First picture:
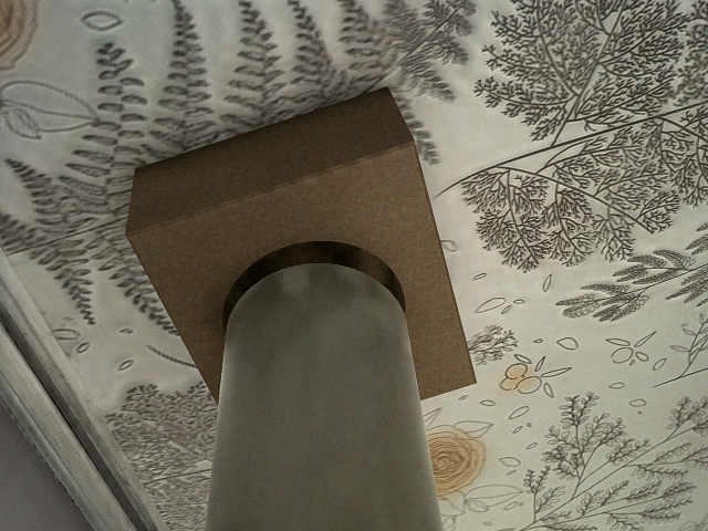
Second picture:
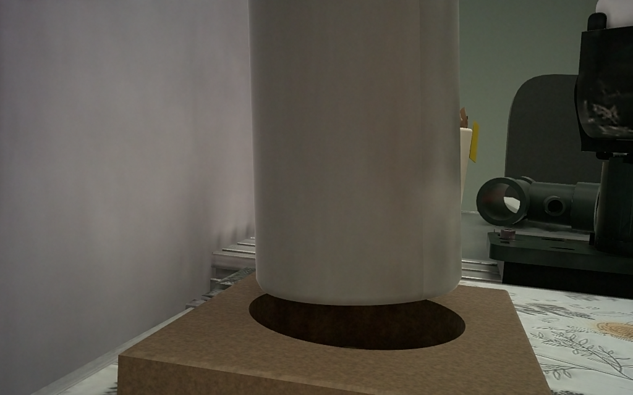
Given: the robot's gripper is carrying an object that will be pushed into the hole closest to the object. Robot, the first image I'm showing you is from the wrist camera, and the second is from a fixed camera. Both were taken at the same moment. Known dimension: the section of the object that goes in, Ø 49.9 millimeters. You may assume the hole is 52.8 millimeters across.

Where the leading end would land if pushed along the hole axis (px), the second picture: [355, 311]
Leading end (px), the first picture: [317, 333]
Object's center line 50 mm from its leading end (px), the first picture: [322, 474]
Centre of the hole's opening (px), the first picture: [315, 318]
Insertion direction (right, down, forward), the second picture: [-0.06, 0.99, 0.09]
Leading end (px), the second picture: [357, 281]
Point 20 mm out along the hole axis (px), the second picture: [361, 232]
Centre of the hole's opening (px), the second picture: [355, 311]
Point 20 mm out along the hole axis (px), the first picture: [323, 364]
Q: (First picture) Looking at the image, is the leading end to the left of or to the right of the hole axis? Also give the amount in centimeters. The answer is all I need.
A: 0.0 cm
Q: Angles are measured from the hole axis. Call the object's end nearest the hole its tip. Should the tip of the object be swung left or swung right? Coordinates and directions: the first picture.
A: It should be swung left.
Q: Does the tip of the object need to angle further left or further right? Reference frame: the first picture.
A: Further left
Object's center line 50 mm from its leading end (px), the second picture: [353, 78]
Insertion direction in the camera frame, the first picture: [-0.15, -0.56, 0.82]
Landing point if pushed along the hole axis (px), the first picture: [314, 317]
